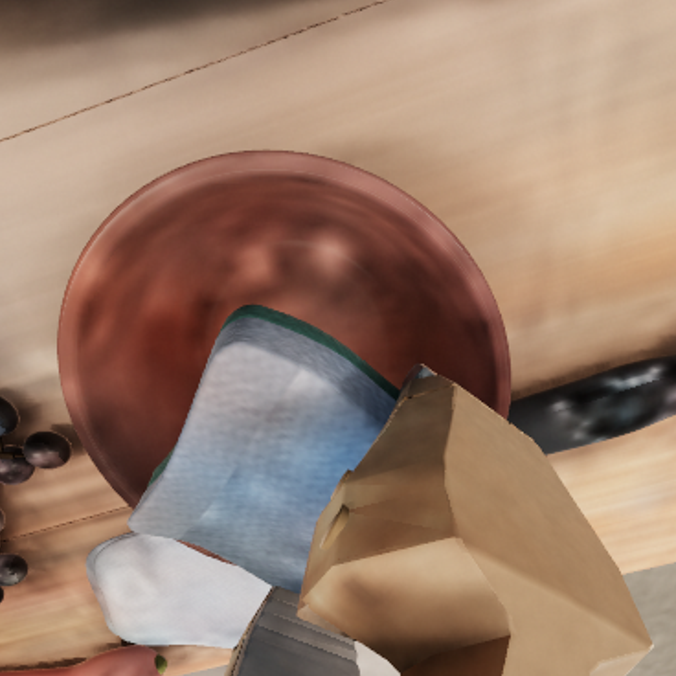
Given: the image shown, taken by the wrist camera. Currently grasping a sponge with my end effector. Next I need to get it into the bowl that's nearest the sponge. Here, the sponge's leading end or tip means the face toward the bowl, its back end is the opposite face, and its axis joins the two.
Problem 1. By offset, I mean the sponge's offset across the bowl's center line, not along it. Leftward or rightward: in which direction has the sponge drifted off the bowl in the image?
Rightward

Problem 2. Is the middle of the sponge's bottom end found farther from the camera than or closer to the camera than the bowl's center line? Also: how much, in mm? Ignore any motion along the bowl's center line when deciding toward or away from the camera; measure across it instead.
11 mm farther

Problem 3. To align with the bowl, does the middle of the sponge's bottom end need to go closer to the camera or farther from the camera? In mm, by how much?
11 mm closer

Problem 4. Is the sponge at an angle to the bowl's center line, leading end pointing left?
yes

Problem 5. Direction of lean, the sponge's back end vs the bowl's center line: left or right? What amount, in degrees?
2 degrees right

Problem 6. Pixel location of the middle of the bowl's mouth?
(294, 419)

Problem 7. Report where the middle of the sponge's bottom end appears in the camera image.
(365, 473)

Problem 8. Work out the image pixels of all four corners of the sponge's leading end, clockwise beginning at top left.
(245, 283), (561, 472), (439, 590), (151, 473)

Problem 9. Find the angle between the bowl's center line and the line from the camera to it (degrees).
29

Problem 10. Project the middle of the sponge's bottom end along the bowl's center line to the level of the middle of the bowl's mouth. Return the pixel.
(363, 448)
